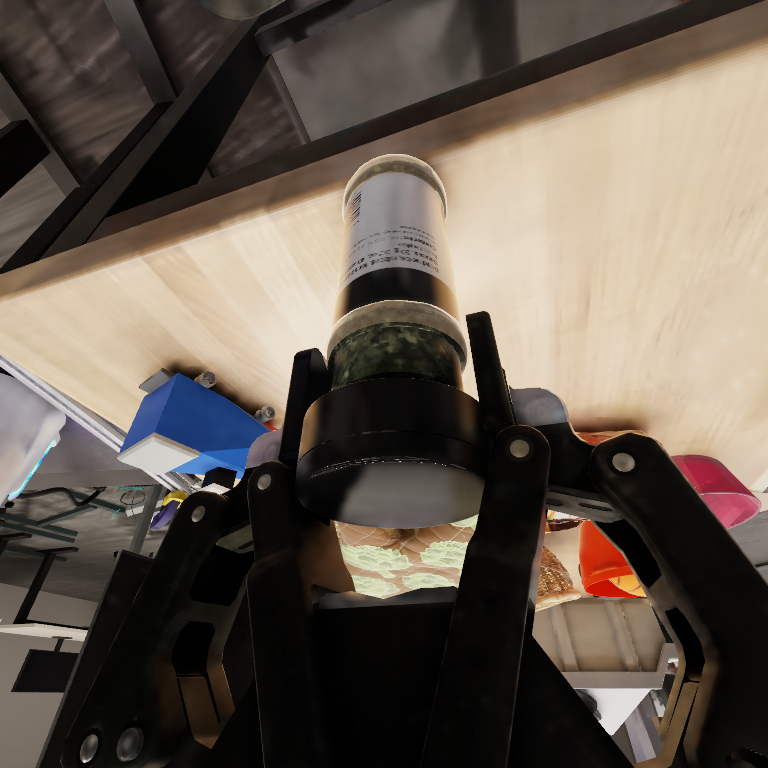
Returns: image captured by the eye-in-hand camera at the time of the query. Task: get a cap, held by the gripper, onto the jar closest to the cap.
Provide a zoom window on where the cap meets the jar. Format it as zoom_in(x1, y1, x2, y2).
zoom_in(270, 310, 530, 570)
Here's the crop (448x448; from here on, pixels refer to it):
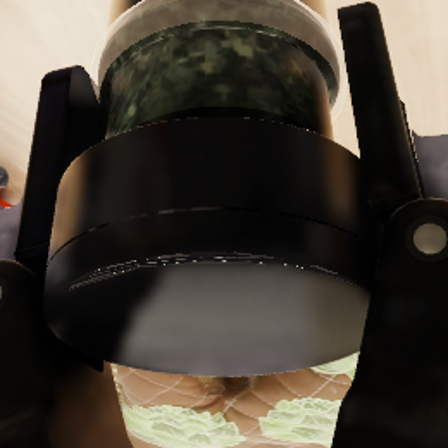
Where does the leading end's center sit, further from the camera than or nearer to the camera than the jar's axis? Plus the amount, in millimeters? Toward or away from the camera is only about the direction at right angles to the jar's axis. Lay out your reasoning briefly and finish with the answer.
Leading end at [217, 207], jar at [219, 180]
Gap along the axis ≈ 10.7 mm
Pushed straight on, it lands at [216, 152]
Its miss has a component of 28.0 px nearer to the camera
Scale that way ≈ 3.29 px/mm
Offset = 28.0 / 3.29 = 8.5 mm
So: 8.5 mm nearer
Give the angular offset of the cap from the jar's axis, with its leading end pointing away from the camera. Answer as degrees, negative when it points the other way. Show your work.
Leading end at [217, 207]
10 mm back along its center line: [217, 266]
If it were straight, that would be at [217, 265]
The difference has a component of 1.4 px further from the camera
At about 3.04 px/mm, that's 1.4 / 3.04 = 0.5 mm
Its back end leans asin(0.5 / 10) = 3° that way, so its leading end points nearer to the camera
So: -3
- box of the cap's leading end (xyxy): [58, 115, 377, 271]
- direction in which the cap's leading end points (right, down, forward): [0.01, -0.82, 0.57]
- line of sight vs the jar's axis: 57°
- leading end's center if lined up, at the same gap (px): [220, 233]
